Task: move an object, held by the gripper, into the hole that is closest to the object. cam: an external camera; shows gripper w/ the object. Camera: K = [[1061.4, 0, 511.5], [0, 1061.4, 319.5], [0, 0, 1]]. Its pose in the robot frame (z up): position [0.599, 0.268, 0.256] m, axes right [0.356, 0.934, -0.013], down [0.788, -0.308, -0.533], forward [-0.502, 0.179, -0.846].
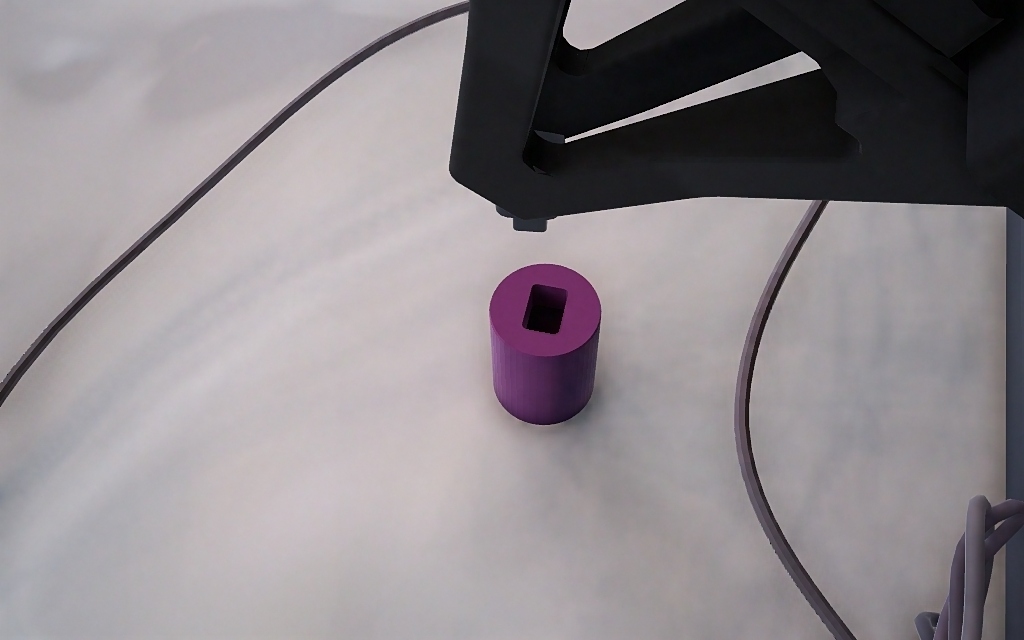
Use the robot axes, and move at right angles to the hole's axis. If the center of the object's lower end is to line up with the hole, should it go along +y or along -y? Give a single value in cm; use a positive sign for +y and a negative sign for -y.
0.10
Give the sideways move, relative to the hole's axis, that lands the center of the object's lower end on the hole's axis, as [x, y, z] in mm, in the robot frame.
[4.1, 1.0, 0.0]
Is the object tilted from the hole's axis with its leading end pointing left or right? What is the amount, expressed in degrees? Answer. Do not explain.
0.5 deg right
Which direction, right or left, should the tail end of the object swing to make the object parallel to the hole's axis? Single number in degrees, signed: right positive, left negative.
0.5
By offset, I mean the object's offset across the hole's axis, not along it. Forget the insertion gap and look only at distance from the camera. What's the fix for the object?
Move it toward the camera.
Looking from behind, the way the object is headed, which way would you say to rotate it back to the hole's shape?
Clockwise.
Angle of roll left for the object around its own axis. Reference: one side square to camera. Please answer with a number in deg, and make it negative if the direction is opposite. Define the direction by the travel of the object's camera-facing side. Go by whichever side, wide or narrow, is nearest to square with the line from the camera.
5.6
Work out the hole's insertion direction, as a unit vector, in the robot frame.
[0.00, 0.00, -1.00]
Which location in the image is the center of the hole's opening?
[545, 308]
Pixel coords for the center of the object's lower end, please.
[531, 210]
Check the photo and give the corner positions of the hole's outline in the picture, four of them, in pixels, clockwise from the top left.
[532, 283], [569, 289], [558, 335], [520, 328]
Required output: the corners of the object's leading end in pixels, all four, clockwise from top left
[517, 189], [550, 191], [546, 232], [512, 230]
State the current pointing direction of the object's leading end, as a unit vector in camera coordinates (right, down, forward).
[0.02, 0.55, 0.84]
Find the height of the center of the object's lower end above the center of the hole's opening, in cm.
2.40
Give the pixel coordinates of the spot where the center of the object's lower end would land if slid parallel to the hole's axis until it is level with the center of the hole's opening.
[531, 292]
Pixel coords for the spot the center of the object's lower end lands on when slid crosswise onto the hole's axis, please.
[547, 227]
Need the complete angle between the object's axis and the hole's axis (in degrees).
1.0
